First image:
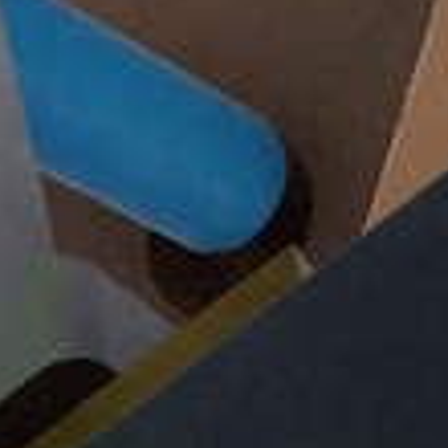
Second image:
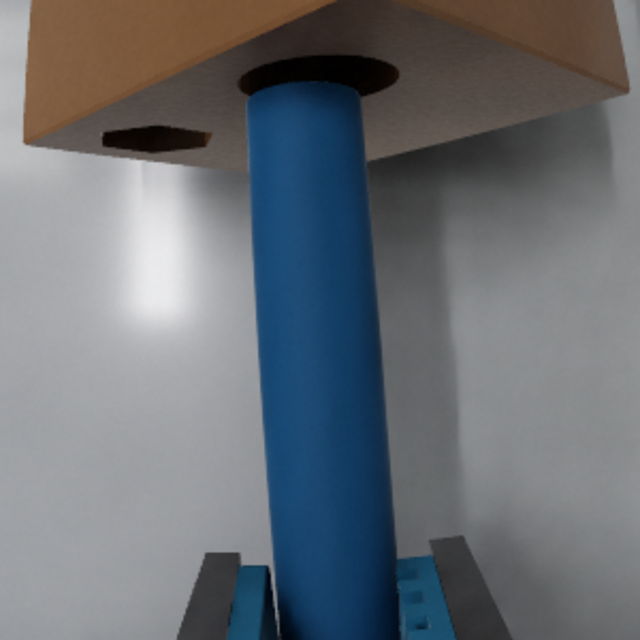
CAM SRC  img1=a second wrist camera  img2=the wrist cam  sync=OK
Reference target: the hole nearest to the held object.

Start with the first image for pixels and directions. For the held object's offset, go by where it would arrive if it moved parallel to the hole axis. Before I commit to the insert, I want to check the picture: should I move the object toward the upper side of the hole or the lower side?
Move it toward the lower side in the picture.

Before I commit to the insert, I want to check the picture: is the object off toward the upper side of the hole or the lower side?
It's off toward the upper side in the picture.

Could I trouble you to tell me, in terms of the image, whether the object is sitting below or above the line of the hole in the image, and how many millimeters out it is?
Above, 3 mm

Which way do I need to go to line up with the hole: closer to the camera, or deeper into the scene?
Closer to the camera.

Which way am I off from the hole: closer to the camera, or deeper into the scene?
Deeper into the scene.

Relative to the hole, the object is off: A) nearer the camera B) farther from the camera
B

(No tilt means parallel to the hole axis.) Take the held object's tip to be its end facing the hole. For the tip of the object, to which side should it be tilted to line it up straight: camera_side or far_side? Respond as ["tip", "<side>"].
["tip", "camera_side"]
